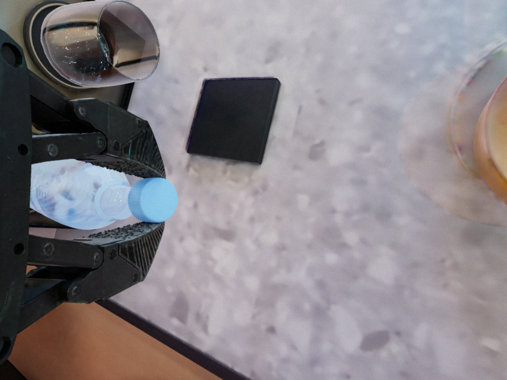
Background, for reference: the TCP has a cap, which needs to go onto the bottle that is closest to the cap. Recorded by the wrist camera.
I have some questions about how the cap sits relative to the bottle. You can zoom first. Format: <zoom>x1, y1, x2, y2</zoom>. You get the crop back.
<zoom>80, 150, 180, 250</zoom>
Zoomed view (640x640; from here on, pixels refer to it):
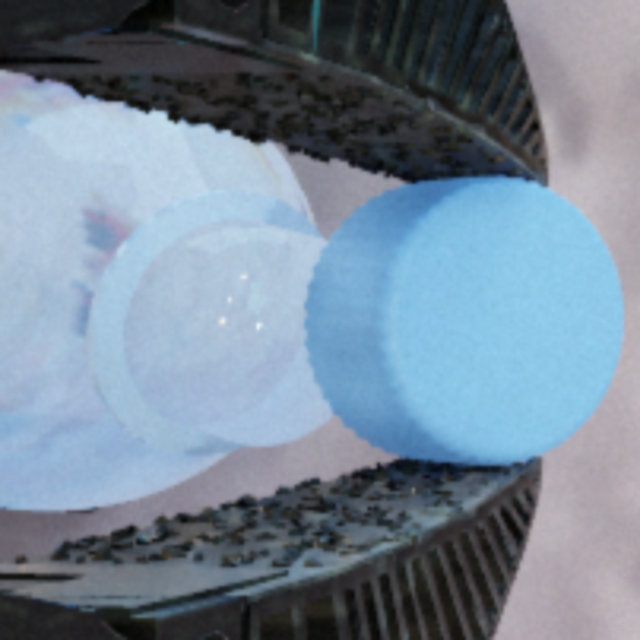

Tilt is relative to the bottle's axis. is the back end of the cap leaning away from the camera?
no

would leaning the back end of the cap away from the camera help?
yes
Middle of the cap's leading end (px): (435, 320)
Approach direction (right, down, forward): [-0.86, -0.17, 0.48]
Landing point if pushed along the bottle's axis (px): (284, 280)
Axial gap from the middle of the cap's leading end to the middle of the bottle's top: 26 mm

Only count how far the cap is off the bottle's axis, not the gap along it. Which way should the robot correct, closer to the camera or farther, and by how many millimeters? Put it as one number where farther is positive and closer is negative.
+2 mm

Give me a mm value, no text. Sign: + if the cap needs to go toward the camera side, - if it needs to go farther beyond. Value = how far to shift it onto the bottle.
-2

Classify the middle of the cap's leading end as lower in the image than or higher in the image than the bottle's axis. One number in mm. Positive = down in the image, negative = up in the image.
-7

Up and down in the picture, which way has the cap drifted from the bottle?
Up
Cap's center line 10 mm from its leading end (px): (491, 320)
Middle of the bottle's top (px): (281, 340)
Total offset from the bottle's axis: 7 mm
